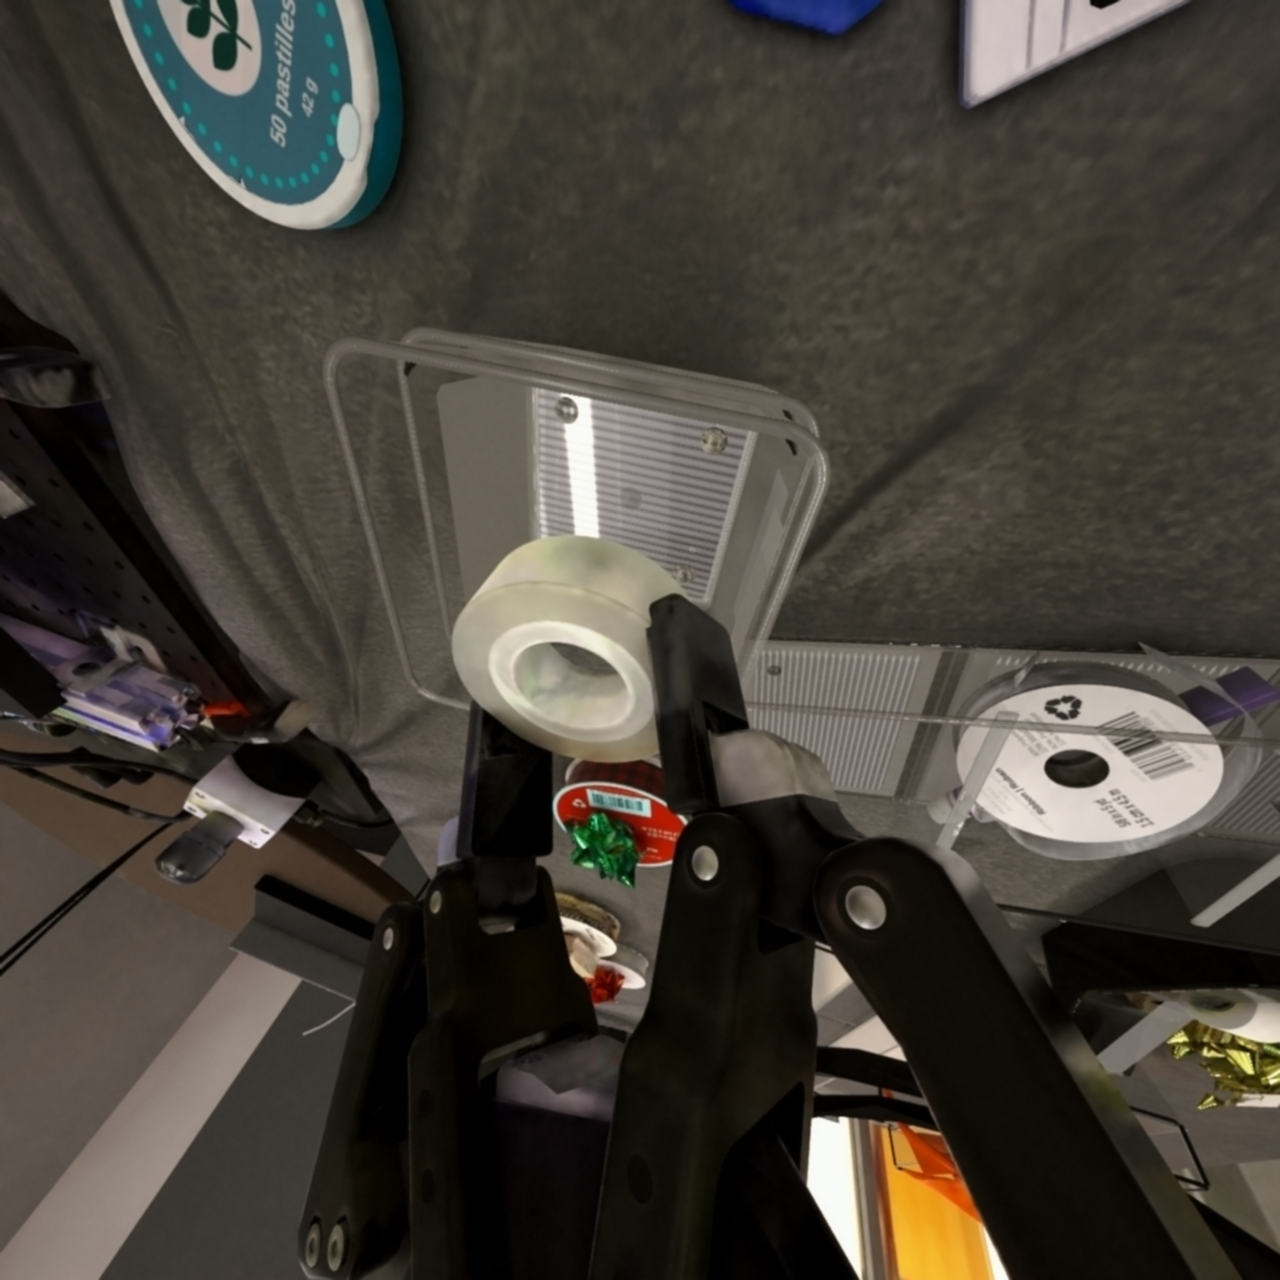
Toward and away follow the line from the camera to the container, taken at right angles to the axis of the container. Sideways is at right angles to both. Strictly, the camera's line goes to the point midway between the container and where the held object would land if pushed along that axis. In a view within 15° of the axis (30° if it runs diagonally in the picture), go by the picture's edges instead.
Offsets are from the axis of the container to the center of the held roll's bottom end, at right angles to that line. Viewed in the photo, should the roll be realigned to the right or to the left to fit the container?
Left
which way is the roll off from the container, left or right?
right
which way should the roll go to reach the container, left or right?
left
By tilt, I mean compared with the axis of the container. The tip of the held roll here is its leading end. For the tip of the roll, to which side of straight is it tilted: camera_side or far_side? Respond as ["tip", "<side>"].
["tip", "camera_side"]
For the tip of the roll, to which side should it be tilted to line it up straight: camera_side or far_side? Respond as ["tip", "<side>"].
["tip", "far_side"]
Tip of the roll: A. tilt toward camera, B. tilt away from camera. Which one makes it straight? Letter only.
B
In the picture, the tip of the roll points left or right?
left
